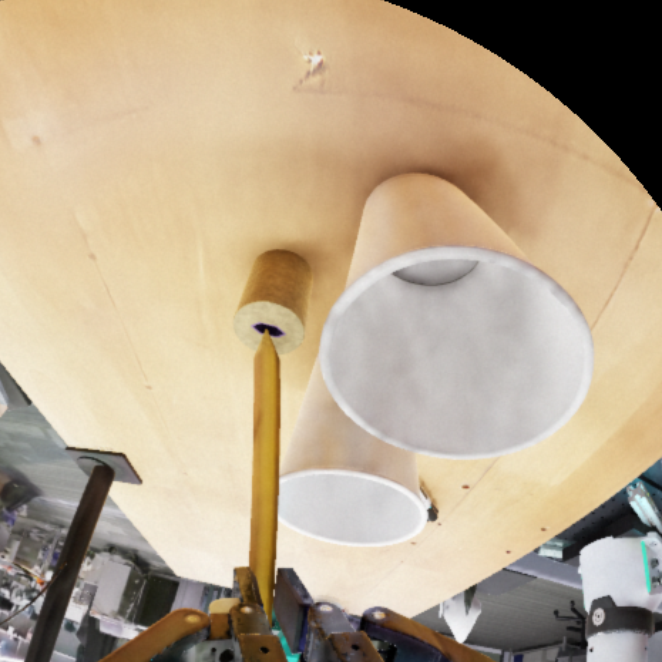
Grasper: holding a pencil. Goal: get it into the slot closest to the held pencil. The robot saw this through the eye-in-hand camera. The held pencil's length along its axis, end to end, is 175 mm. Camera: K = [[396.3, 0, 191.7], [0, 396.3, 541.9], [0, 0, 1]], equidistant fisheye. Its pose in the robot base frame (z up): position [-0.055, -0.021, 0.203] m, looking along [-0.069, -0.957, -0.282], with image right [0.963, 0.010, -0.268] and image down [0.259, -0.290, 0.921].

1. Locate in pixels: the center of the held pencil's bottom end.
[266, 329]
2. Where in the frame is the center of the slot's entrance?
[268, 329]
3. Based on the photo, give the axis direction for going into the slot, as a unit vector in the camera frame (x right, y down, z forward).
[0.27, -0.92, 0.28]
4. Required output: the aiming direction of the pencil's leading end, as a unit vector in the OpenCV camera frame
[0.03, -1.00, -0.09]
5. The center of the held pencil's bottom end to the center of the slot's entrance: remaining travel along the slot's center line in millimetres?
3 mm
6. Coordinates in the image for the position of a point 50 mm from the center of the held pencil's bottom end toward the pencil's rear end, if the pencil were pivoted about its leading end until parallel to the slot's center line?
[245, 408]
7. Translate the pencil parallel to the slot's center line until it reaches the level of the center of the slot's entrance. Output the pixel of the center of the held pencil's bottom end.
[267, 325]
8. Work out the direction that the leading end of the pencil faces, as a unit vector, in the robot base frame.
[-0.22, 0.37, -0.90]
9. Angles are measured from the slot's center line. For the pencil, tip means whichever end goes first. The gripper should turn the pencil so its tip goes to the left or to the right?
So the tip goes to the right.
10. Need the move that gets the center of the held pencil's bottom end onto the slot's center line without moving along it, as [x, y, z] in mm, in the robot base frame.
[0.8, -2.9, 0.0]
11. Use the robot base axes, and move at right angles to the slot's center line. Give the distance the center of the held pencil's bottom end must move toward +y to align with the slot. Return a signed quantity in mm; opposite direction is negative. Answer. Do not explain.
-3
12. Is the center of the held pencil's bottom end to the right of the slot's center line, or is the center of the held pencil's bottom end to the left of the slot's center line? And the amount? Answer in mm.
left, 1 mm
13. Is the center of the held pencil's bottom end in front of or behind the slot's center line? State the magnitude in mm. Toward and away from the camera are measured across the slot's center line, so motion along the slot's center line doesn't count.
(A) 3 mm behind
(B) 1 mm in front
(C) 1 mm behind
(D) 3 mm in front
D
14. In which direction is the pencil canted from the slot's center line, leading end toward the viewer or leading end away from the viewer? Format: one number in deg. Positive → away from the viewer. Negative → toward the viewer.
-22
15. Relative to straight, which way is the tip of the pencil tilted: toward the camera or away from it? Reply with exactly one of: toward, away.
toward
